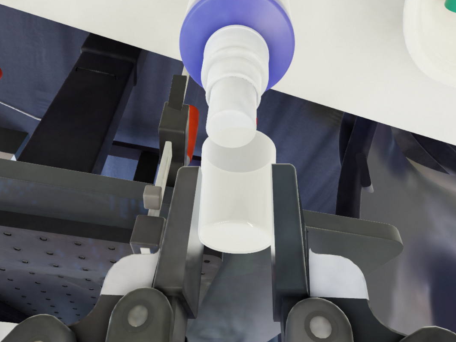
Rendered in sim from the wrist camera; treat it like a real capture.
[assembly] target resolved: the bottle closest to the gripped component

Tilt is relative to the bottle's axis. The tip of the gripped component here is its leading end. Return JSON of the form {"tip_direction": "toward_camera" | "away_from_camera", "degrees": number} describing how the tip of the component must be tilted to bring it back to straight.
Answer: {"tip_direction": "away_from_camera", "degrees": 5}
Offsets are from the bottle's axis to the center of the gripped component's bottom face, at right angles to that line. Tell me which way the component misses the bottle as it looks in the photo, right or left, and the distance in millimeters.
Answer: Right, 2.9 millimeters
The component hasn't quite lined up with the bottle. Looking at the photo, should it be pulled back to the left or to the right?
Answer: It should be pulled back to the left.
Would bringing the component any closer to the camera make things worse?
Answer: No
